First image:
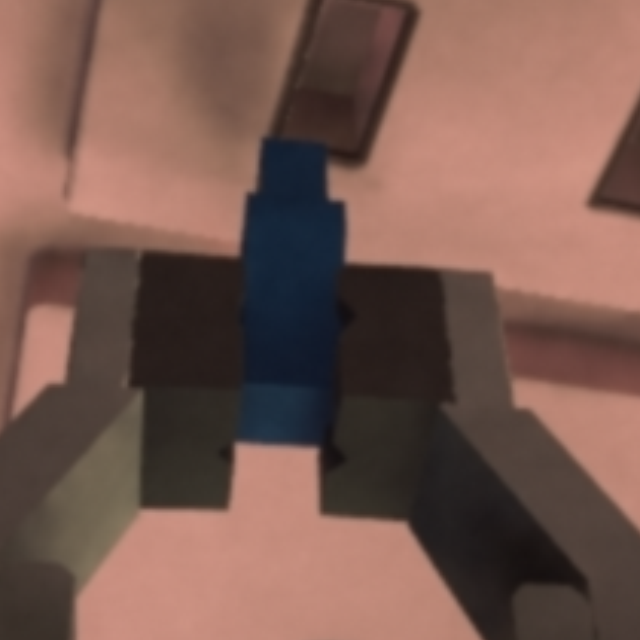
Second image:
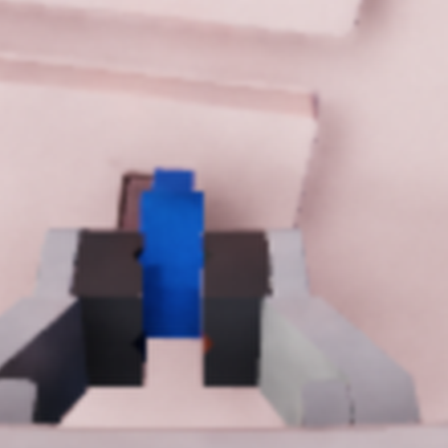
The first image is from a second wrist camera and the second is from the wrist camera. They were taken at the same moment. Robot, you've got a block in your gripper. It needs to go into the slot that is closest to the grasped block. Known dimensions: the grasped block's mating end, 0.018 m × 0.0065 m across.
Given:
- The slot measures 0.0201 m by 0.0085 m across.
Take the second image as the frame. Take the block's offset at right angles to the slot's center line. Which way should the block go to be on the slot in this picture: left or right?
left

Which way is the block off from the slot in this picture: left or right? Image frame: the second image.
right

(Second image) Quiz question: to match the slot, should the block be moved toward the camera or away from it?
Away from it

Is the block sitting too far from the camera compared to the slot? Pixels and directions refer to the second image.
No

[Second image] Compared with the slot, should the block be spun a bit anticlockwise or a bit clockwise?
clockwise

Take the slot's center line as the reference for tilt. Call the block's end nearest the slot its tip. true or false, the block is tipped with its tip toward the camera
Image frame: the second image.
false
